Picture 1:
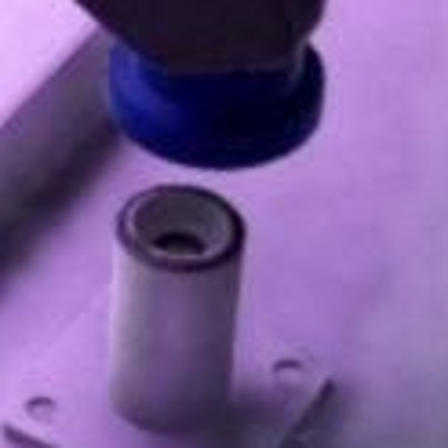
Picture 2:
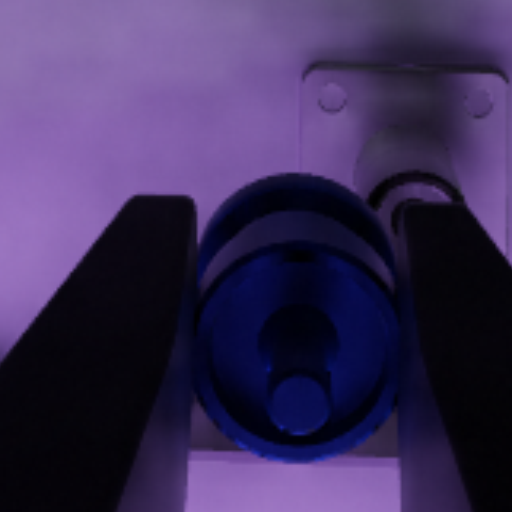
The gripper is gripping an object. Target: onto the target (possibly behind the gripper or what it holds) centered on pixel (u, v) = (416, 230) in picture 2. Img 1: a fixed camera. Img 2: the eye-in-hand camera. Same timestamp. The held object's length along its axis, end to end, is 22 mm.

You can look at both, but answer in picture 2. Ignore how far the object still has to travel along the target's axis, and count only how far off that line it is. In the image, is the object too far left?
Yes
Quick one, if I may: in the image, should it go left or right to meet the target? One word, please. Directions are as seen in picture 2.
right
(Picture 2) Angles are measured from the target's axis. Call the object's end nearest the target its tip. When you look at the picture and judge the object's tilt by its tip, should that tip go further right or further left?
The tip should go further right.
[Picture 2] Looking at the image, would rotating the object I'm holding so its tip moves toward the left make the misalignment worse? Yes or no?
Yes
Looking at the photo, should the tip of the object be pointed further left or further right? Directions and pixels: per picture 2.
It should be pointed further right.
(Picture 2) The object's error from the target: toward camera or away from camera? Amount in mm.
Away from camera, 1 mm.
